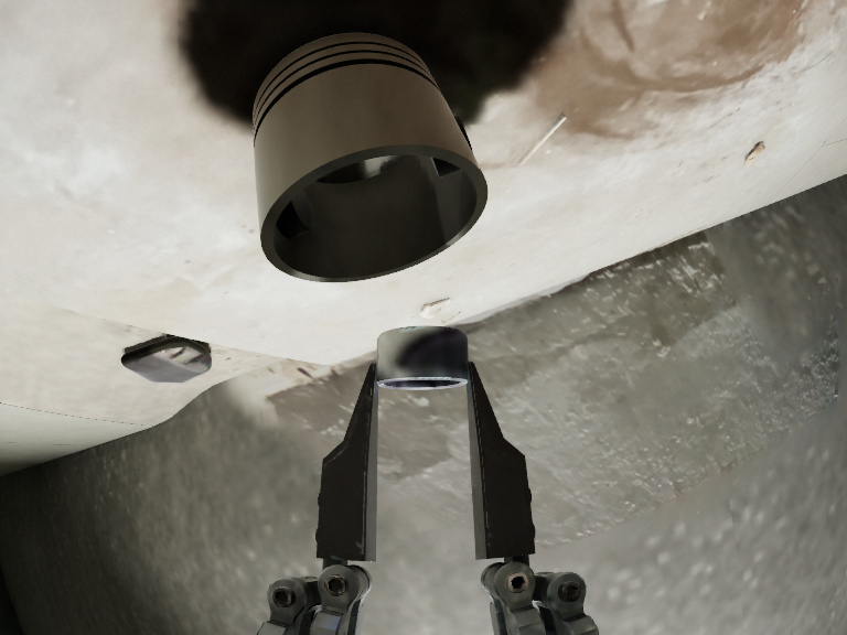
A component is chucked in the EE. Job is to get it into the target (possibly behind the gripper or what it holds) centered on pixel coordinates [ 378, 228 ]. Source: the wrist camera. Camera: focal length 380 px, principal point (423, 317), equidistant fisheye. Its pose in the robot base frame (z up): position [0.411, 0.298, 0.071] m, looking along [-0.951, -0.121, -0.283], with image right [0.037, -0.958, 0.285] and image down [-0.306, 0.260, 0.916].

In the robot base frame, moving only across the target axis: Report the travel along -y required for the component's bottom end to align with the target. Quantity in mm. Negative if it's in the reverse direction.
-6.5

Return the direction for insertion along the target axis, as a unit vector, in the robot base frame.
[0.00, 0.00, -1.00]

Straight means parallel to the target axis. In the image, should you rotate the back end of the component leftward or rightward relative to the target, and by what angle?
Rightward, 15°

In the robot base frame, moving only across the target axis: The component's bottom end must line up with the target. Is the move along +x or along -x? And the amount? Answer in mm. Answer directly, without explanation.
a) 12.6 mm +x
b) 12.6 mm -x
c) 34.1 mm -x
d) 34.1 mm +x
d

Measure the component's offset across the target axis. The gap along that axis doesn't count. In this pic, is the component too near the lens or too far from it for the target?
Too far

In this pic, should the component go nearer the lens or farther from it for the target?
Nearer

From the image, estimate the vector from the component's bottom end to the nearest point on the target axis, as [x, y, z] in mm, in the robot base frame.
[34.1, 6.5, 0.0]
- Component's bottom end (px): (422, 337)
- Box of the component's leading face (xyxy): [376, 325, 467, 347]
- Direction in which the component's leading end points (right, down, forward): [-0.02, -0.96, 0.29]
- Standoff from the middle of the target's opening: 23.1 mm
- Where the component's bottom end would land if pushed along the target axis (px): (403, 275)
